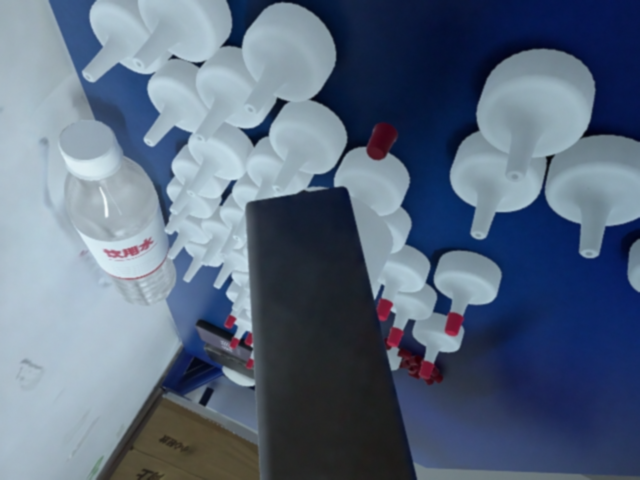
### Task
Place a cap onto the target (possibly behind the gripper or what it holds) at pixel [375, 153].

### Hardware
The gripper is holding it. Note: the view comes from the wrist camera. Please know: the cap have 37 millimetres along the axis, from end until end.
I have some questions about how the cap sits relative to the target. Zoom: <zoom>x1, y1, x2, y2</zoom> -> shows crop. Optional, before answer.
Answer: <zoom>260, 120, 420, 280</zoom>
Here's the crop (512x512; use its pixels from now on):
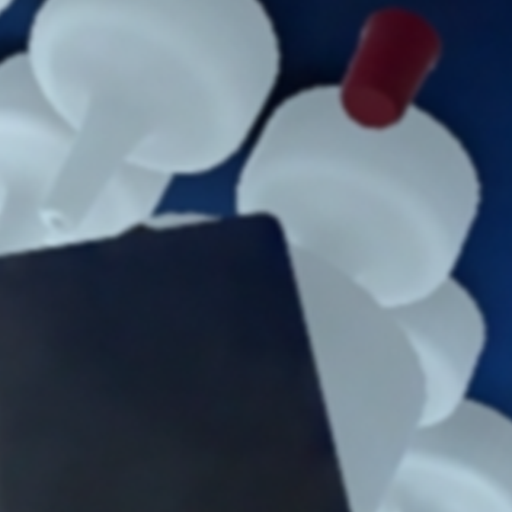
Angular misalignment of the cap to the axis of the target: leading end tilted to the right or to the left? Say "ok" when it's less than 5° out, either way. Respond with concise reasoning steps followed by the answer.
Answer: Leading end at (261, 335)
10 mm back along its center line: (214, 420)
If it were straight, that would be at (220, 422)
The difference has a component of 5.4 px to the left
At about 11.11 px/mm, that's 5.4 / 11.11 = 0.5 mm
Its back end leans asin(0.5 / 10) = 3° that way, so its leading end points to the right
So: ok
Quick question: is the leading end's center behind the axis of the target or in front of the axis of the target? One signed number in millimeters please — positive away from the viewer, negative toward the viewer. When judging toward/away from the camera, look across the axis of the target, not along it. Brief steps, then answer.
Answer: Leading end at (261, 335), target at (369, 108)
Gap along the axis ≈ 26.7 mm
Pushed straight on, it lands at (358, 132)
Its miss has a component of 26.1 px away from the viewer
Scale that way ≈ 6.55 px/mm
Offset = 26.1 / 6.55 = 4.0 mm
So: 4.0
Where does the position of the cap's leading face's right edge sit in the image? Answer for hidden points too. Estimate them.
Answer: (419, 419)
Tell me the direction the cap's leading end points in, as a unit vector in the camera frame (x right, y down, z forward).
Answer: [0.44, -0.78, 0.45]
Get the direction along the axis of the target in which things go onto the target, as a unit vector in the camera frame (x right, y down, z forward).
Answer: [0.39, -0.79, 0.47]
